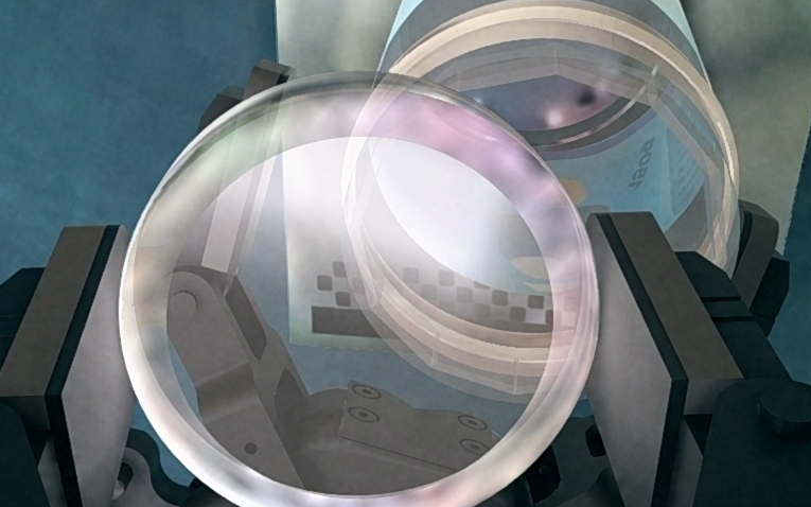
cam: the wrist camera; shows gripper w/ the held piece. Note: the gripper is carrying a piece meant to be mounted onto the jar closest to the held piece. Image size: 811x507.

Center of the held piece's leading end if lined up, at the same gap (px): (533, 299)
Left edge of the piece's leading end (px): (132, 280)
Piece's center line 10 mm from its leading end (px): (360, 326)
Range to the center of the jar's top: 15.0 cm
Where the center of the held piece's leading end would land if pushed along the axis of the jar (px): (372, 240)
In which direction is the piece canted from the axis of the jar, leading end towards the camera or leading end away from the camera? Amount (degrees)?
12.8° away
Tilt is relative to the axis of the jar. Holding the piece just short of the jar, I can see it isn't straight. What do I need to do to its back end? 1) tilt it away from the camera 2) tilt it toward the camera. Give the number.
1
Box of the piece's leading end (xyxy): [133, 71, 582, 494]
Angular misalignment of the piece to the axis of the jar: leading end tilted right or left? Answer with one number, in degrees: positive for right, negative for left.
-8.3
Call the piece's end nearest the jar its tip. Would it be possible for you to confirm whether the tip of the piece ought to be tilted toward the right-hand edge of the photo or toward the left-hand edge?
It ought to be tilted toward the right-hand edge.
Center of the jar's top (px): (533, 240)
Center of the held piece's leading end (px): (358, 298)
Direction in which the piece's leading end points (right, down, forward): [-0.02, -0.35, 0.94]
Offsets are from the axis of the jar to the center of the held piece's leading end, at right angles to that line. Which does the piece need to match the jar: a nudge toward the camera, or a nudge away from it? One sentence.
It needs a nudge toward the camera.
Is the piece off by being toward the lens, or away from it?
Away from the lens, 3 mm.
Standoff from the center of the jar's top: 15 mm
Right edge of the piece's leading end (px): (579, 315)
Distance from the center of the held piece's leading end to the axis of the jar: 21 mm
